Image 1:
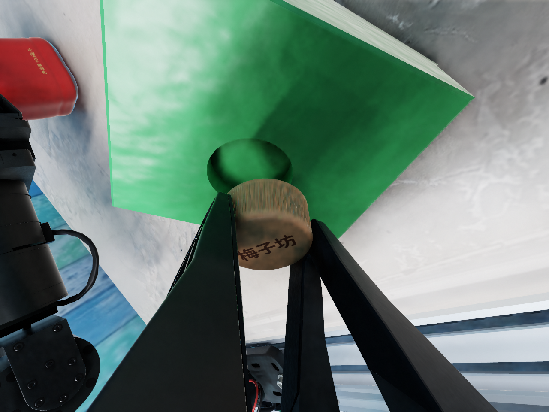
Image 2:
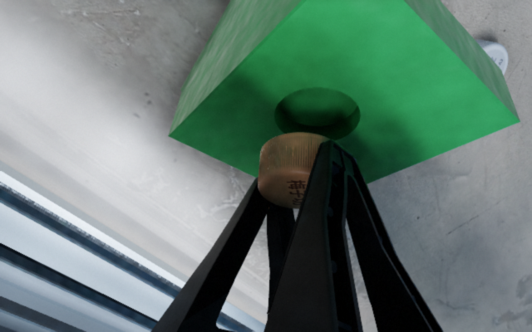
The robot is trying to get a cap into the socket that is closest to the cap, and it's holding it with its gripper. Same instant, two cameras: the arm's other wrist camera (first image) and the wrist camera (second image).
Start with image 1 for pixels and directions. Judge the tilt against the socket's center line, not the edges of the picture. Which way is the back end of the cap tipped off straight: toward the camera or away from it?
The back end is tipped toward the camera.

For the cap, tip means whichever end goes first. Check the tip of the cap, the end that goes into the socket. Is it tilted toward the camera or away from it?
Away from it

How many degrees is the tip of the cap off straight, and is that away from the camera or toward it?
2°, away from the camera

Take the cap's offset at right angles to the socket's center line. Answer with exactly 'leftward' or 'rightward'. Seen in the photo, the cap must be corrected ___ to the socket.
leftward

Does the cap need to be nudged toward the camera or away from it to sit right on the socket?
Toward it

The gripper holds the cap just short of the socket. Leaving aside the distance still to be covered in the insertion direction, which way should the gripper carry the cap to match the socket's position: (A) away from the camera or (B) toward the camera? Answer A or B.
B

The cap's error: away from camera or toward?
Away from the camera.
